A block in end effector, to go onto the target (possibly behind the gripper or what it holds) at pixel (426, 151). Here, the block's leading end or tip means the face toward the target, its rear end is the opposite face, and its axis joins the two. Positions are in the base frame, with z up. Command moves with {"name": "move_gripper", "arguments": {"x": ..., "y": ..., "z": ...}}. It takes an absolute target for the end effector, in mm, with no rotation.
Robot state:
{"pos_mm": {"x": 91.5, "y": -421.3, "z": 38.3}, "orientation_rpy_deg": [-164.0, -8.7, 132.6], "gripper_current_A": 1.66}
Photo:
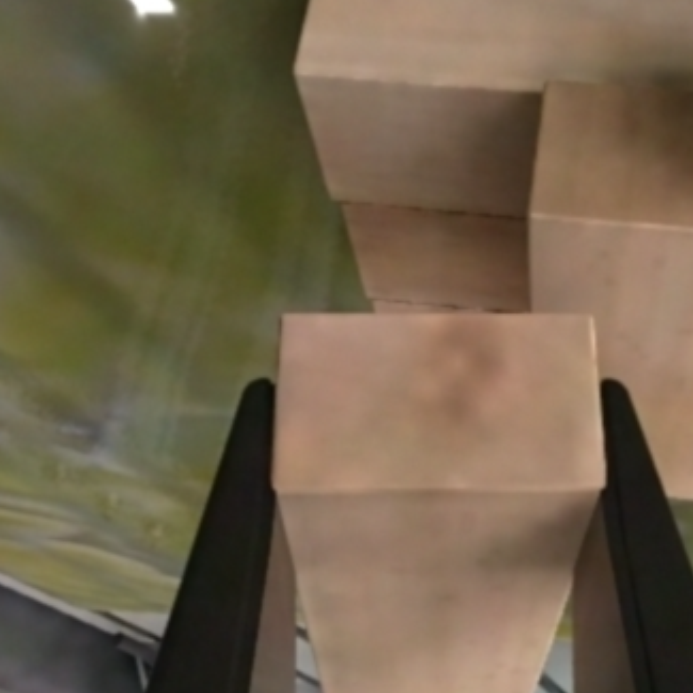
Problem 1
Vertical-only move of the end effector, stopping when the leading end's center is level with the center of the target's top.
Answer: {"name": "move_gripper", "arguments": {"x": 91.5, "y": -421.3, "z": 5.5}}

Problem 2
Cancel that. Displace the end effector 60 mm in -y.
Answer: {"name": "move_gripper", "arguments": {"x": 91.5, "y": -481.3, "z": 38.3}}
